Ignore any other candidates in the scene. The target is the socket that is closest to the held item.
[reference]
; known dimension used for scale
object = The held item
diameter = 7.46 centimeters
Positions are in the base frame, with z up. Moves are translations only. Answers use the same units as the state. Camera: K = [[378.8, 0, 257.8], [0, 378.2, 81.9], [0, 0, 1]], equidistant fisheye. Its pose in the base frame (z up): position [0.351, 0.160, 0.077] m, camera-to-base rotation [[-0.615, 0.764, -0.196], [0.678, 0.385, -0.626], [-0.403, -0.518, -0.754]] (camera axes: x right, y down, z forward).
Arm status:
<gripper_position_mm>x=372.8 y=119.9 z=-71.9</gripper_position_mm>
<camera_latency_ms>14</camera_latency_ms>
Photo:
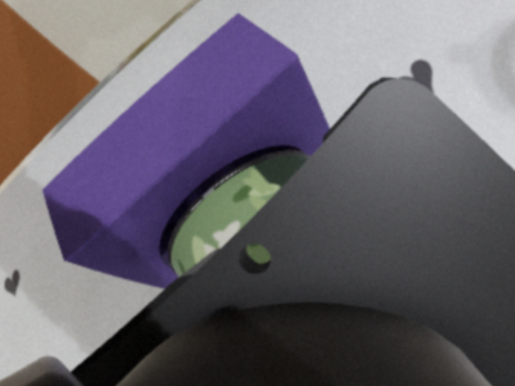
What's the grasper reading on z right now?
-71.9 mm
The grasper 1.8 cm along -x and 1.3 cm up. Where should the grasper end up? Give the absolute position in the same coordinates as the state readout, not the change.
x=354.8 y=119.9 z=-58.9
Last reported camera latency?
14 ms
